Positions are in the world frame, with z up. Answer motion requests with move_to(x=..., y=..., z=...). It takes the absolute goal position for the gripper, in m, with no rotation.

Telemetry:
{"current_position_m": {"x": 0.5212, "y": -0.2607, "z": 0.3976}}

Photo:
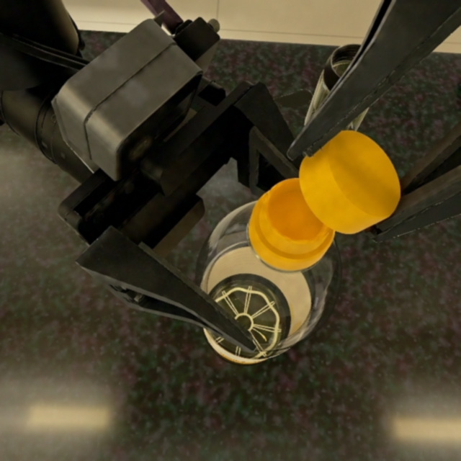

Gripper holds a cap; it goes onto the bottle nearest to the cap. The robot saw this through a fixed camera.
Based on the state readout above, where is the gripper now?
{"x": 0.5212, "y": -0.2607, "z": 0.3976}
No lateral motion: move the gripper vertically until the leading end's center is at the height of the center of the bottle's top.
move_to(x=0.5212, y=-0.2607, z=0.3853)
